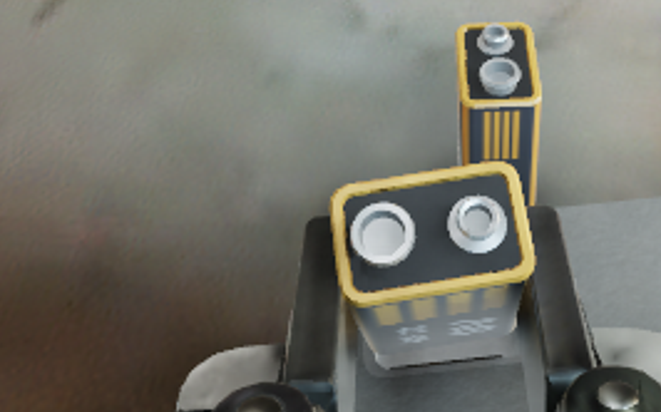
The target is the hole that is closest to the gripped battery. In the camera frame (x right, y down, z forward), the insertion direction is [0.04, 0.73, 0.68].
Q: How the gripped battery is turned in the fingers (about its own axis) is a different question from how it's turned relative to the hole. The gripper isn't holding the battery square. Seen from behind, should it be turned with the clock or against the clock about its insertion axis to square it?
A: It should be turned with the clock.
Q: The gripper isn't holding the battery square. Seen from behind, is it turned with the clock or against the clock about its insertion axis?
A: It's turned against the clock.
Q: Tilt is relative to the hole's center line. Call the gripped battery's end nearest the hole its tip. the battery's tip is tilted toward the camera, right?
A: no
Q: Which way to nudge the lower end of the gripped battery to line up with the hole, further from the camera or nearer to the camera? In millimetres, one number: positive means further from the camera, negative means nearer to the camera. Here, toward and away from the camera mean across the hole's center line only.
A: +0.1
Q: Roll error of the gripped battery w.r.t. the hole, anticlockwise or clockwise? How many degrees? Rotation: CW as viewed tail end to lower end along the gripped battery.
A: 2.1° anticlockwise
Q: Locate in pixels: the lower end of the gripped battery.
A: (437, 297)
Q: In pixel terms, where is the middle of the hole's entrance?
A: (448, 318)
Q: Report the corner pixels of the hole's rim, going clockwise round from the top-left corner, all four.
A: (369, 285), (514, 269), (532, 354), (376, 371)
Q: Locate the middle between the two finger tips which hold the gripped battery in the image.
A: (434, 261)
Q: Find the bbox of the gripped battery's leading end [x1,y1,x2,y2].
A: [356, 238, 520, 358]
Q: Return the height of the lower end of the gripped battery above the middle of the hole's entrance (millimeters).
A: 7.0
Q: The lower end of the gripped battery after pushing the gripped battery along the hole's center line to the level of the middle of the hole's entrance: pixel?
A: (438, 319)
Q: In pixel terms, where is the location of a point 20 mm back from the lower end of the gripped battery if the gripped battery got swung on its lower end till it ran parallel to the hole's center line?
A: (434, 224)
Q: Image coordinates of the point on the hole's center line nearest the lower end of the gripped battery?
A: (447, 295)
